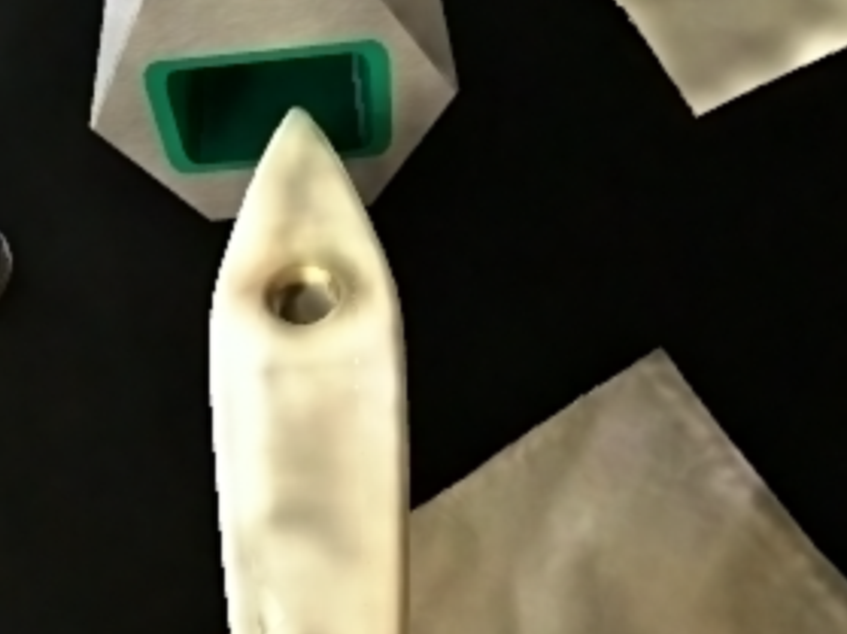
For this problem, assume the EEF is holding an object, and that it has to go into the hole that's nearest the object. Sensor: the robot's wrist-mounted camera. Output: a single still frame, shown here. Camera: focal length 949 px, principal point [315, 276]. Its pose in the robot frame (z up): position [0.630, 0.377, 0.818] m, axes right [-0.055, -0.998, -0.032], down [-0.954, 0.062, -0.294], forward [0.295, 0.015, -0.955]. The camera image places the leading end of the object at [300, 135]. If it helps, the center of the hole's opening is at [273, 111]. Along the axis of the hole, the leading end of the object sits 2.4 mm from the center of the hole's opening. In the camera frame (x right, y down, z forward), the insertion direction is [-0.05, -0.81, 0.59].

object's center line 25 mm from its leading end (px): [308, 291]
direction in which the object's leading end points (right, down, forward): [-0.05, -0.82, 0.57]
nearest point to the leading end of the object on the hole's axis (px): [273, 124]
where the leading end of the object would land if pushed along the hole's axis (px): [299, 122]
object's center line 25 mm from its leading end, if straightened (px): [309, 289]
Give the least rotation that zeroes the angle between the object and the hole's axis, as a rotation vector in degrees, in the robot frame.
[0, 1, 0]
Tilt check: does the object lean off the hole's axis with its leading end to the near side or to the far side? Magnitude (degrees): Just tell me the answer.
1° to the near side
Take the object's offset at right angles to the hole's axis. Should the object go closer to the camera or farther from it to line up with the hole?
Closer
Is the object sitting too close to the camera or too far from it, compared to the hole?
Too far
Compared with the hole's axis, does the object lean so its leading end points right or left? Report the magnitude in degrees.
0°
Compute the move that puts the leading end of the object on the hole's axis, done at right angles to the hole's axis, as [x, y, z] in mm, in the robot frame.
[0.7, 3.4, 2.2]
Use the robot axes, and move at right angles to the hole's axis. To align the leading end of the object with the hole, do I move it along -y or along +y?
+y
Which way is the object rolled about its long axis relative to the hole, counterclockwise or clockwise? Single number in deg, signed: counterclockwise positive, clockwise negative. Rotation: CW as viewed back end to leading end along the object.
0
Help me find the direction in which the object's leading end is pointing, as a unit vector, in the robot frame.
[0.95, 0.00, -0.30]
